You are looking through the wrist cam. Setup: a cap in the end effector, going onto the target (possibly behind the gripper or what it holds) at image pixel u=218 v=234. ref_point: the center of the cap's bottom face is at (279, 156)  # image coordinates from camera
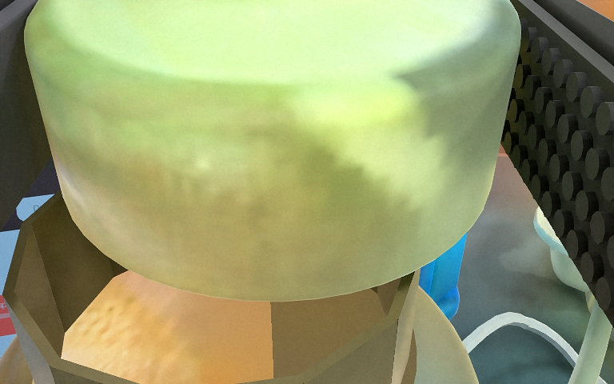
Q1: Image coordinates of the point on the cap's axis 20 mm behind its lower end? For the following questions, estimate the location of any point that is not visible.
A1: (276, 35)
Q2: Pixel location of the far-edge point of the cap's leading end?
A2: (267, 67)
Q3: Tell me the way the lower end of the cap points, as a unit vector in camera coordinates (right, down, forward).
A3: [-0.01, 0.81, 0.59]
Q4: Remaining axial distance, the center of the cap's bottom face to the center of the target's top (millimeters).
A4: 4.4 mm
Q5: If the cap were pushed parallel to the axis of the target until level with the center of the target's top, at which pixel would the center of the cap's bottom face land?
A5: (279, 179)
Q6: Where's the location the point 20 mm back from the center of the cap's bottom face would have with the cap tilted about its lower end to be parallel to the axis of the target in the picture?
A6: (275, 34)
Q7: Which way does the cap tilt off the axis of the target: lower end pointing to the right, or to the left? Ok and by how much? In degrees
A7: 0 deg
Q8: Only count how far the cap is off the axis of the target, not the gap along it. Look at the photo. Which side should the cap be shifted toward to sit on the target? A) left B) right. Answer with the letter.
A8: A
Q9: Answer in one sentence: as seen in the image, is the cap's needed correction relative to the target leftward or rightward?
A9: Its needed correction is leftward.
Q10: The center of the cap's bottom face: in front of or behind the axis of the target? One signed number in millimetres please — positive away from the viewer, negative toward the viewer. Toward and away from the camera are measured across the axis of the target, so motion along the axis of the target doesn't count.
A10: 12.8
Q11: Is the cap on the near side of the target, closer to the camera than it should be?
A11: No
